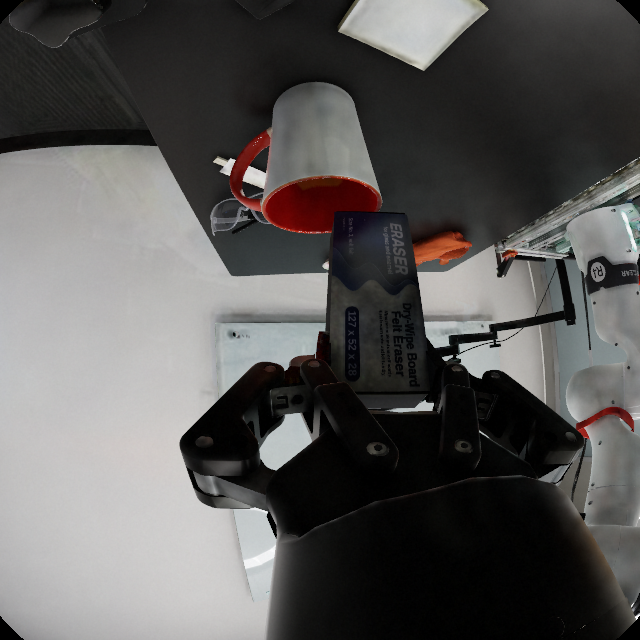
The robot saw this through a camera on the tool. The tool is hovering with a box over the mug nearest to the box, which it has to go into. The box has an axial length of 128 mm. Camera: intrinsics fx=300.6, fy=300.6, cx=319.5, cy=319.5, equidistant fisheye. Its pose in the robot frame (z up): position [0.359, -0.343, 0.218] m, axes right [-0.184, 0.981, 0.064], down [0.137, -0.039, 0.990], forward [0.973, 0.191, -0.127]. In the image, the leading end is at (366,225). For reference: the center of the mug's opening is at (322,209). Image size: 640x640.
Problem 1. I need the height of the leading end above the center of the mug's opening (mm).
14.7
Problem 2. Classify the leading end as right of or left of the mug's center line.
right
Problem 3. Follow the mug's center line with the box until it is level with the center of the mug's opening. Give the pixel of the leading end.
(364,208)
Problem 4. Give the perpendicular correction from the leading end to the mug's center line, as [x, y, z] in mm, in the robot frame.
[5.7, -31.1, 0.0]
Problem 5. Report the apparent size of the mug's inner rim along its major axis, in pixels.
114
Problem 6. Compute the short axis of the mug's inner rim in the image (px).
53
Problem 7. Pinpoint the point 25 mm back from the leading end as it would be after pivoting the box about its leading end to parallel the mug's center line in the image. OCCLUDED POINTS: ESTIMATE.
(370,257)
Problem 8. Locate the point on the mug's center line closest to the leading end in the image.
(323,227)
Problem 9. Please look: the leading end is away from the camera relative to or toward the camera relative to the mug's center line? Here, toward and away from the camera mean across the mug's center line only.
away
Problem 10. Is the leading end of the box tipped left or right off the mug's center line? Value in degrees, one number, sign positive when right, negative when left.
2
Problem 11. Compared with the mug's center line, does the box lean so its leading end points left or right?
right
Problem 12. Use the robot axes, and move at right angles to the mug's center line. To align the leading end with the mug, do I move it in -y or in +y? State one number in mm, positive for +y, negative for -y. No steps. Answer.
-31.1
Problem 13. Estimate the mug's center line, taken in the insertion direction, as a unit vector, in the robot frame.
[0.00, 0.00, -1.00]
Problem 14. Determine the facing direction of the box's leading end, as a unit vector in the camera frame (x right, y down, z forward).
[0.02, -0.86, 0.51]
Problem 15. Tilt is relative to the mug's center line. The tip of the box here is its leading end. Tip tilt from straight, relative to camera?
24° away from the camera.
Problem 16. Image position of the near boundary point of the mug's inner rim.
(314,179)
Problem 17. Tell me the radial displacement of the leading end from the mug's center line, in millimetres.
31.6
